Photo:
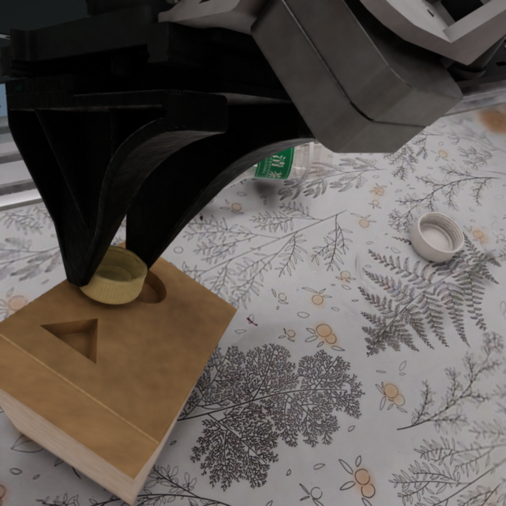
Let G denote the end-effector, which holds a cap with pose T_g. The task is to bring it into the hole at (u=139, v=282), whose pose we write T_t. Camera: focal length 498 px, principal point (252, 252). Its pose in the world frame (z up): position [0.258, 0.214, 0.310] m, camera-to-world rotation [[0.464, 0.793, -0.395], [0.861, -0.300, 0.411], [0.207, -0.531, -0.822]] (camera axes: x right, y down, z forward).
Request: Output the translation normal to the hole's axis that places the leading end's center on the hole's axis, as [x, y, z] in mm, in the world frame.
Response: [-7.0, 20.2, -14.4]

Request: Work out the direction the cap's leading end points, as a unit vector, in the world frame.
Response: [0.31, -0.35, -0.88]

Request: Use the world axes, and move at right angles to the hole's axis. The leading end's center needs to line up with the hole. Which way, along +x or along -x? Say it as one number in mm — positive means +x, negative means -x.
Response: -7.0

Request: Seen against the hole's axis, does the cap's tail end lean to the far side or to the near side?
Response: Near side

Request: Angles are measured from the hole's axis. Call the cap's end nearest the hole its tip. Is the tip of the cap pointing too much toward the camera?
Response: No

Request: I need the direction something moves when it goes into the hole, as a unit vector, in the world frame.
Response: [0.21, -0.52, -0.83]

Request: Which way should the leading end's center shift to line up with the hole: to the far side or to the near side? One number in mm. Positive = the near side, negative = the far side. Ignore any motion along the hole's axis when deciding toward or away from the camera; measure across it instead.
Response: -22.9

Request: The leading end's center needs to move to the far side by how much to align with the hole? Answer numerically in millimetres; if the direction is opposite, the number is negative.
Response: 22.9
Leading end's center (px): (109, 285)
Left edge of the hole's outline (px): (111, 267)
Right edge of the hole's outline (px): (165, 296)
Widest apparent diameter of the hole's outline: 61 px
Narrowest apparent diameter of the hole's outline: 33 px
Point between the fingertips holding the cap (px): (120, 281)
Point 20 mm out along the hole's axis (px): (156, 253)
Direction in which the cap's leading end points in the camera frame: [-0.34, 0.82, 0.46]
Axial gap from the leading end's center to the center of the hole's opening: 4.9 mm
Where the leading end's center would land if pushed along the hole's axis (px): (105, 293)
